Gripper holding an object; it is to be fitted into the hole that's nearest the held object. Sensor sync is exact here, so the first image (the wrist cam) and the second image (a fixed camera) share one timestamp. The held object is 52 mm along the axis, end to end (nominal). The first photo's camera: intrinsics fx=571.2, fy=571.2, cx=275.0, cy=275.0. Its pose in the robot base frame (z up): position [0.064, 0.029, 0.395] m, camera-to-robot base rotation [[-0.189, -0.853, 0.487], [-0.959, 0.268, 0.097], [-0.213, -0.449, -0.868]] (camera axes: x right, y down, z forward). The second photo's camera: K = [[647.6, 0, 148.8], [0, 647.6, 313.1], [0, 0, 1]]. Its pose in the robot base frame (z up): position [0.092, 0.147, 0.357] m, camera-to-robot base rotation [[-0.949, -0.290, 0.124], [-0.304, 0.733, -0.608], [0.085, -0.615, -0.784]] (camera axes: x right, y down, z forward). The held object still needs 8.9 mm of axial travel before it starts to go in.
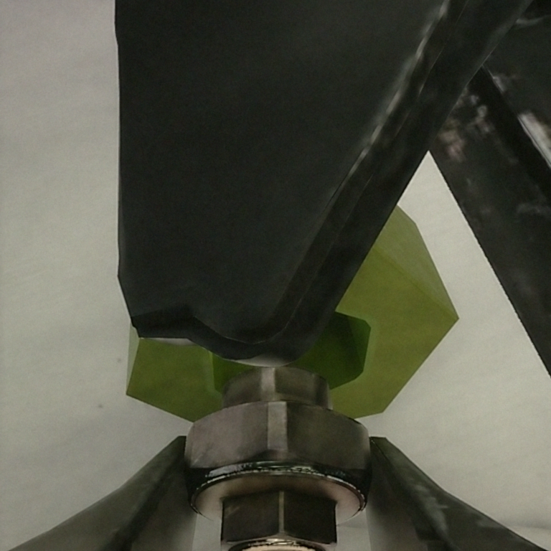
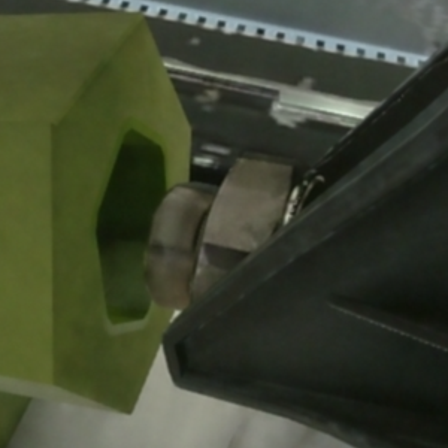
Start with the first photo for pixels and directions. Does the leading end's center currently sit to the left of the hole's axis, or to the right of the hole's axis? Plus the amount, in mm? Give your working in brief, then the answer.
Leading end at (278, 389), hole at (290, 359)
Gap along the axis ≈ 8.9 mm
Pushed straight in, it lands at (273, 360)
Its miss has a component of 16.4 px to the left
Scale that way ≈ 3.83 px/mm
Offset = 16.4 / 3.83 = 4.3 mm
Answer: 4.3 mm left
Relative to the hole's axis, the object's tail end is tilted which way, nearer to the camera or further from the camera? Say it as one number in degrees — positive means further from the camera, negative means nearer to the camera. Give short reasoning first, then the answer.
Leading end at (278, 389)
30 mm back along its center line: (277, 513)
If it were straight, that would be at (296, 508)
The difference has a component of 2.7 px further from the camera
At about 1.86 px/mm, that's 2.7 / 1.86 = 1.5 mm
Its tail end leans asin(1.5 / 30) = 3° that way, so its leading end points nearer to the camera
Answer: 3
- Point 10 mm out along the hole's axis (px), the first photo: (295, 391)
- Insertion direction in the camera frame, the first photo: [-0.13, -0.71, 0.69]
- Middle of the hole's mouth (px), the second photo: (137, 230)
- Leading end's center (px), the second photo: (169, 241)
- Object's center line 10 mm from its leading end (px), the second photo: (213, 251)
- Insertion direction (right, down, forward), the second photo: [-0.94, -0.12, 0.32]
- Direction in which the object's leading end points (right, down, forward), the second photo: [-0.89, -0.25, 0.39]
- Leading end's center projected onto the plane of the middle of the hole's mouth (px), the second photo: (130, 238)
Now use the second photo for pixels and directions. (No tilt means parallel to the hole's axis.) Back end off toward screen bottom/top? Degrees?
Toward screen bottom, 7°
